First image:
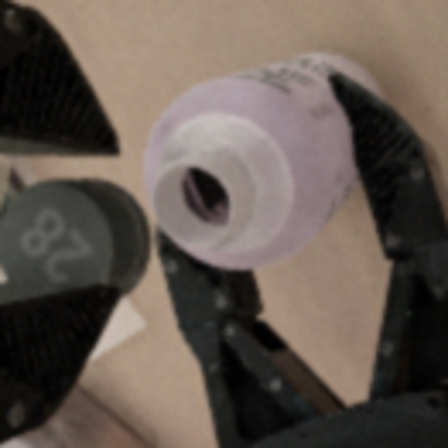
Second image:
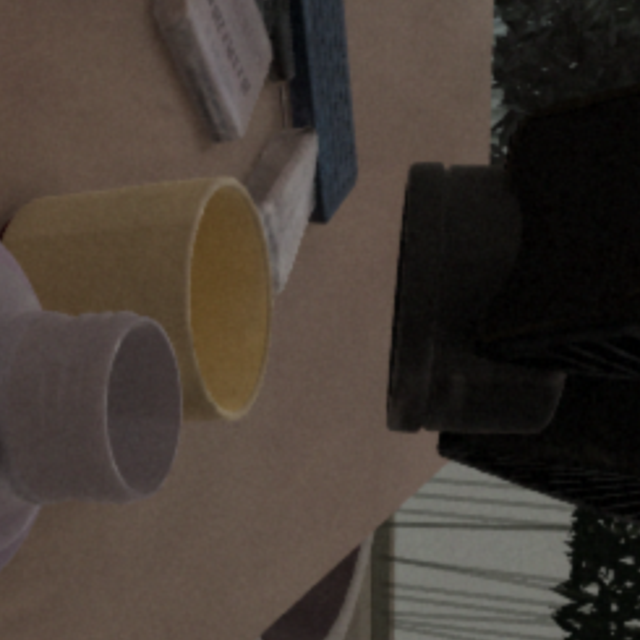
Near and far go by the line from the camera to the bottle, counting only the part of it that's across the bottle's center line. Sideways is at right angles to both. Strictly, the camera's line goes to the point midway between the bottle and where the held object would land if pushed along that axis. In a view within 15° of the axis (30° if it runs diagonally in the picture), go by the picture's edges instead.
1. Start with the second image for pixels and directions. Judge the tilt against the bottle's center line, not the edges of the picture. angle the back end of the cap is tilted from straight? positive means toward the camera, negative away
-14°
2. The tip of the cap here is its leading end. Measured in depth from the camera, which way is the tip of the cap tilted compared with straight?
Toward the camera
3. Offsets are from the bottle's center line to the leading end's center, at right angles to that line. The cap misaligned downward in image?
No
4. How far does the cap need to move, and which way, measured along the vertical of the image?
12.8 mm toward the bottom
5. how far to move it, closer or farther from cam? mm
closer, 3.9 mm
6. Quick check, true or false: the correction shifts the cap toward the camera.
True
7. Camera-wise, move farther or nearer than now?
Nearer
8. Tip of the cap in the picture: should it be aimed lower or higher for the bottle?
lower
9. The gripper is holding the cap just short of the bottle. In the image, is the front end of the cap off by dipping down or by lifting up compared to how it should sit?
up
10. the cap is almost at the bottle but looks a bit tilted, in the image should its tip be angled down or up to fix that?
its tip should be angled down.
